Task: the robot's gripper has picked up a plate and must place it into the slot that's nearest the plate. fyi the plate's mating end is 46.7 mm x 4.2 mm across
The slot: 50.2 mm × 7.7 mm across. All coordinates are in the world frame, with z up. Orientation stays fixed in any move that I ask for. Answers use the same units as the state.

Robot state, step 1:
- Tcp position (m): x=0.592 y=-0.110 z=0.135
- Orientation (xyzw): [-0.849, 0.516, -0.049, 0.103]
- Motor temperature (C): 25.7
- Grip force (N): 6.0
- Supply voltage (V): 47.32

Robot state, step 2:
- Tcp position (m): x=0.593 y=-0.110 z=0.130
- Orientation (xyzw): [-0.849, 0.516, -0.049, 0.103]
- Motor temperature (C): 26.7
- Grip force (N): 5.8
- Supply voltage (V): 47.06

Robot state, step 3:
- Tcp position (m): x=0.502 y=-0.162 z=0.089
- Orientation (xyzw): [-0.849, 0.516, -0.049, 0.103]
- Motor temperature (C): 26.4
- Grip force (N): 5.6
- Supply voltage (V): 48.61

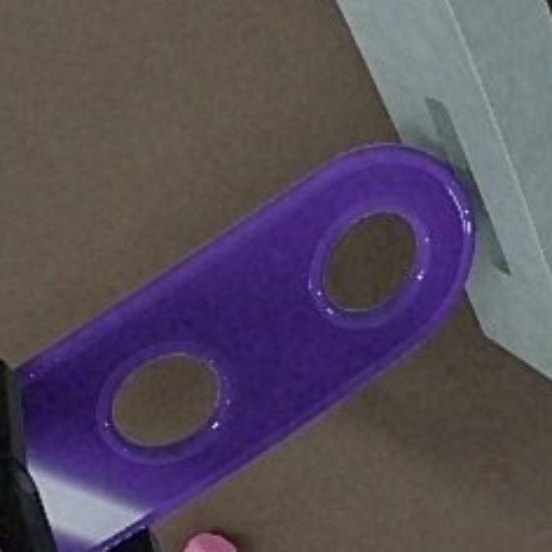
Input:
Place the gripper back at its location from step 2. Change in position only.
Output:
x=0.091 y=0.052 z=0.041
